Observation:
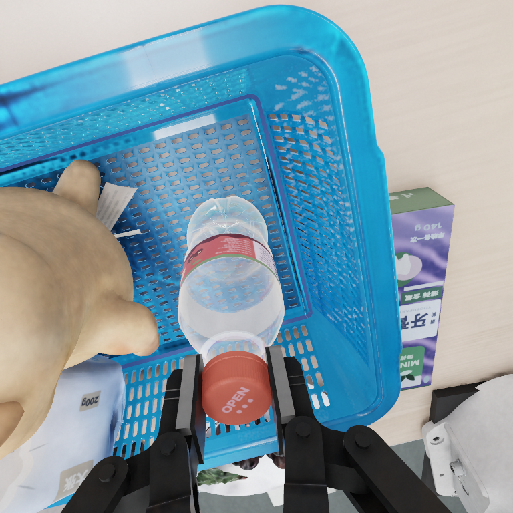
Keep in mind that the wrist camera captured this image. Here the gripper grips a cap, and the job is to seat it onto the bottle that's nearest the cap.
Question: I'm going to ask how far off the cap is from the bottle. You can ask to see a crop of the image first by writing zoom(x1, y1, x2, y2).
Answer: zoom(170, 280, 310, 420)
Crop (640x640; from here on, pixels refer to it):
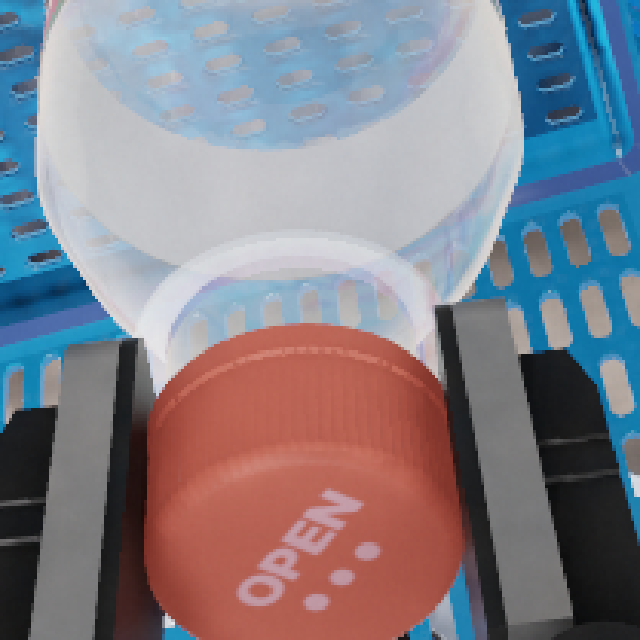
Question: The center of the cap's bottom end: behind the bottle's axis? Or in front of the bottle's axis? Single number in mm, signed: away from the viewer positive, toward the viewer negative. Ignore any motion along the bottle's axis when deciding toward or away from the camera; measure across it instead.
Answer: 0
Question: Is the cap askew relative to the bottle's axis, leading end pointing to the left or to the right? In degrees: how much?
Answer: Right, 0.6°
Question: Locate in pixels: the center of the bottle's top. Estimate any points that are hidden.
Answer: (293, 364)
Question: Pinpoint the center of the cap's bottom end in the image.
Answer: (300, 435)
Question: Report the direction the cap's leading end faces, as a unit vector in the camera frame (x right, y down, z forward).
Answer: [-0.08, -0.49, 0.87]
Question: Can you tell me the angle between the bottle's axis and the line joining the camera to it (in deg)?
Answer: 44.3°
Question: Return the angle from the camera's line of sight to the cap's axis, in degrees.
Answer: 47.2°
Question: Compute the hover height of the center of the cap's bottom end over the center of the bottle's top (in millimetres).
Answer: 9 mm
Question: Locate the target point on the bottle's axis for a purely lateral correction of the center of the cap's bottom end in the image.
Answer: (296, 434)
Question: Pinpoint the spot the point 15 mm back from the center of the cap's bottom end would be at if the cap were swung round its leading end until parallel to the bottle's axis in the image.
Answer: (308, 565)
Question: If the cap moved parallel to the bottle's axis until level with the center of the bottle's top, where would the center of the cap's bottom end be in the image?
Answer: (296, 365)
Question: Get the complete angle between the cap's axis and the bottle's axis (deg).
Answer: 0.9°
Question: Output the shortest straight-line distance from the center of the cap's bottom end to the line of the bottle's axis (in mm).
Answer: 0 mm
